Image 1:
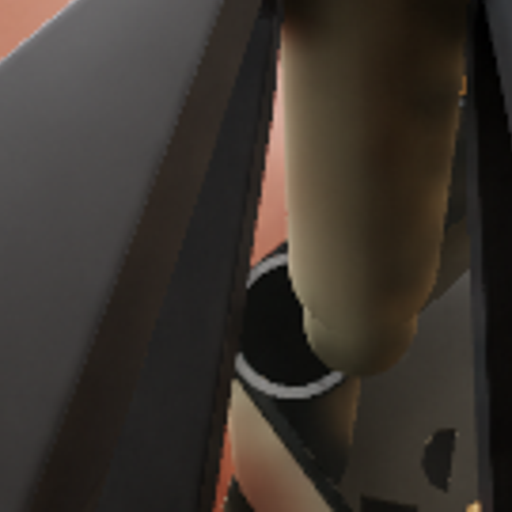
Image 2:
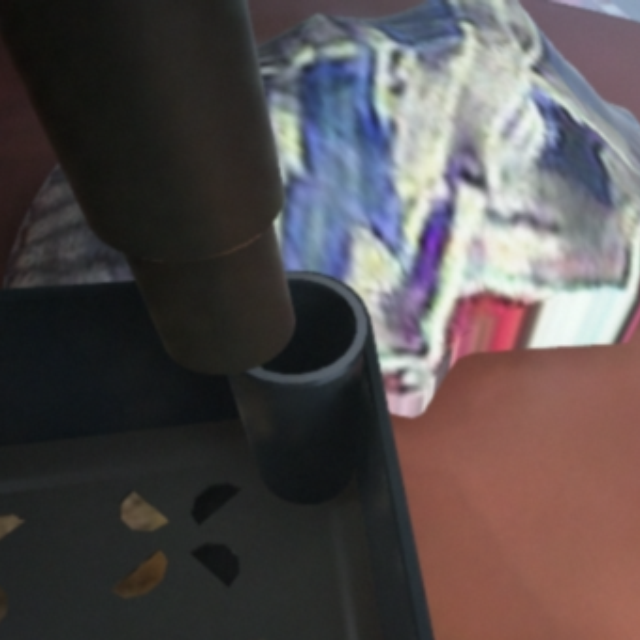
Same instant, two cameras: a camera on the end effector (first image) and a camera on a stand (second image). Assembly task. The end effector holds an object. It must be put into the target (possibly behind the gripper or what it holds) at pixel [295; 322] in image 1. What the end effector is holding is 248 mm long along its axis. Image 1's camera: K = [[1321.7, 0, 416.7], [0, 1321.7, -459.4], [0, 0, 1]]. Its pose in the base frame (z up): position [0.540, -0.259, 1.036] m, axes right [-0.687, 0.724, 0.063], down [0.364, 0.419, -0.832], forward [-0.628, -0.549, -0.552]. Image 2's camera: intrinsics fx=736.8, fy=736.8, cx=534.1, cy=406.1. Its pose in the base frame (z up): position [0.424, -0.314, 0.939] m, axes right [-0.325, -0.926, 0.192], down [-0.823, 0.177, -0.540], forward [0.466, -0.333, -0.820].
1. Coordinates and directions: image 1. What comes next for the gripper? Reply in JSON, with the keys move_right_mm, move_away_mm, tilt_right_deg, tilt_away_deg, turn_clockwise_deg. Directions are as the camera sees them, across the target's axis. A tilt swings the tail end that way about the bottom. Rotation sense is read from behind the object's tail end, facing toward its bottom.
{"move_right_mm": -7.9, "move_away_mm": 1.8, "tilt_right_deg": 1, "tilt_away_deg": 6, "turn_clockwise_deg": 0}
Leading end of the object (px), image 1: (360, 315)
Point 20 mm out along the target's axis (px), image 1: (297, 234)
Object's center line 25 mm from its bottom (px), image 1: (365, 224)
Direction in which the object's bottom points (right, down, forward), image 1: [-0.05, 0.77, 0.64]
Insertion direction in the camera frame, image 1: [-0.06, 0.83, 0.55]
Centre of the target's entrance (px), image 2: (294, 324)
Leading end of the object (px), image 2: (231, 330)
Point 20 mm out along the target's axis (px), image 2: (279, 197)
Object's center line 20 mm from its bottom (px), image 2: (179, 173)
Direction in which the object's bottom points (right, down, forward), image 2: [-0.10, 0.60, 0.79]
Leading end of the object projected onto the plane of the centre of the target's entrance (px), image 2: (238, 361)
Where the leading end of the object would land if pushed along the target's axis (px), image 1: (358, 339)
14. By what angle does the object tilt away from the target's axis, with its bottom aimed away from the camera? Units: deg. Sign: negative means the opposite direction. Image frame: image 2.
-5
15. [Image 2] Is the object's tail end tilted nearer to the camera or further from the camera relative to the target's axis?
Further
